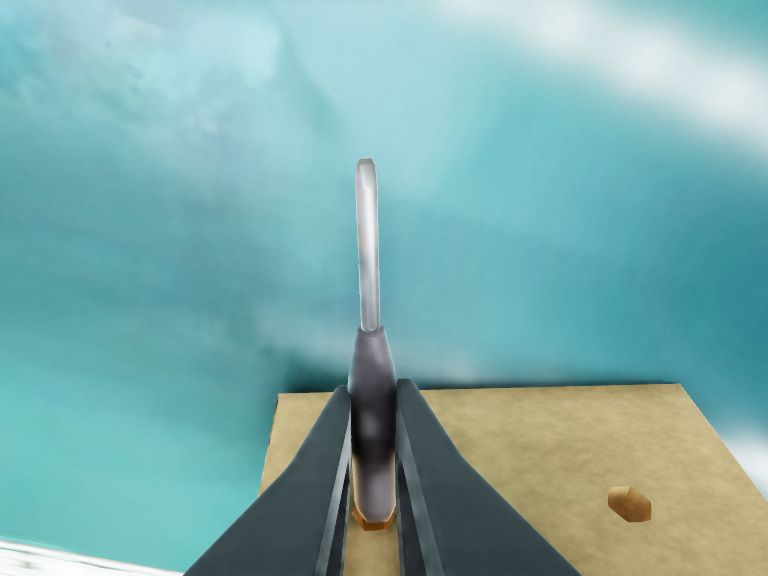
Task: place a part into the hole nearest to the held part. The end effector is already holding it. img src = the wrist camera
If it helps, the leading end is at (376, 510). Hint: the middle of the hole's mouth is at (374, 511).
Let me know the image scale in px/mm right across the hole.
4.1
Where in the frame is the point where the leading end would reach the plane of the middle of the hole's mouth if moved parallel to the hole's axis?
(376, 512)
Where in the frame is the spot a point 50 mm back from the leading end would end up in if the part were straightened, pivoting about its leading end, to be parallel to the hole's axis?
(373, 350)
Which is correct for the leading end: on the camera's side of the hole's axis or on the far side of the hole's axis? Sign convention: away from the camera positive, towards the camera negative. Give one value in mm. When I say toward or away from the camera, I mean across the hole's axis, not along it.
0
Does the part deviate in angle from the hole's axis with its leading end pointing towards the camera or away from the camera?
towards
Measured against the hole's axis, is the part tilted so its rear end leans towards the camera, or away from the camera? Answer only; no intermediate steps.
away
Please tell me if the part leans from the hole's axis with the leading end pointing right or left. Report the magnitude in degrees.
0 degrees
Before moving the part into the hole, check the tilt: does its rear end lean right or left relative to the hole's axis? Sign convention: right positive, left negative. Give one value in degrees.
0
